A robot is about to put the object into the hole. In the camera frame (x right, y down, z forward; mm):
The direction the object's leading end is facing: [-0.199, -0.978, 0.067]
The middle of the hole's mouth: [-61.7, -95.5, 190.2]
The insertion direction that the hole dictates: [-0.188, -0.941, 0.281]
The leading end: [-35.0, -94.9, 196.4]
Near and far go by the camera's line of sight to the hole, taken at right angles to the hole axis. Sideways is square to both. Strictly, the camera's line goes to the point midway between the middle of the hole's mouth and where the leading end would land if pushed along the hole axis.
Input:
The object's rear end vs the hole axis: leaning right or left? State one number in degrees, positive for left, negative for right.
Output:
-2
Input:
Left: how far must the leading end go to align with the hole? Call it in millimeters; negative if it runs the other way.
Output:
+27.0
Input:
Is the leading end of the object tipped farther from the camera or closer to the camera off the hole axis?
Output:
Closer
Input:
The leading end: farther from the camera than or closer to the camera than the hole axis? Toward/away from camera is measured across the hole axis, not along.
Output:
Farther
